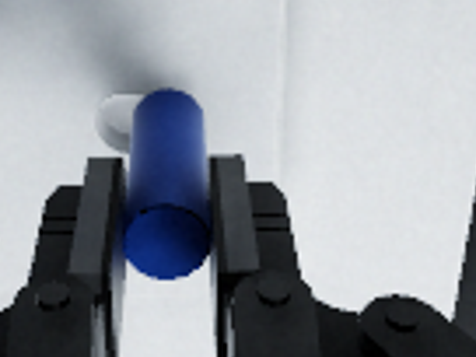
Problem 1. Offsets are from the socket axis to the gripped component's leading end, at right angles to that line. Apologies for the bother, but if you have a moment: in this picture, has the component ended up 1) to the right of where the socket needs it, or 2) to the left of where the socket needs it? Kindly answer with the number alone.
1

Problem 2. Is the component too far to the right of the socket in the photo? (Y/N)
Y

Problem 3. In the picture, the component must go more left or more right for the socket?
More left

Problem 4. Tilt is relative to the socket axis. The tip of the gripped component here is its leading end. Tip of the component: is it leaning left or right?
Left.

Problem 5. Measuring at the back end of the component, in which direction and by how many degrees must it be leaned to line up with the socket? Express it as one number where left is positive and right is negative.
+3.0°

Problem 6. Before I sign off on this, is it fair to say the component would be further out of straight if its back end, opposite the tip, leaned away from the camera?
No

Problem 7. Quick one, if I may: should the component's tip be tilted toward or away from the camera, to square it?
Toward

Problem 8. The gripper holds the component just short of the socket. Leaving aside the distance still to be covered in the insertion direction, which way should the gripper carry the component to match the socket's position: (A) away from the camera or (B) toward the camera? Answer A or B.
A
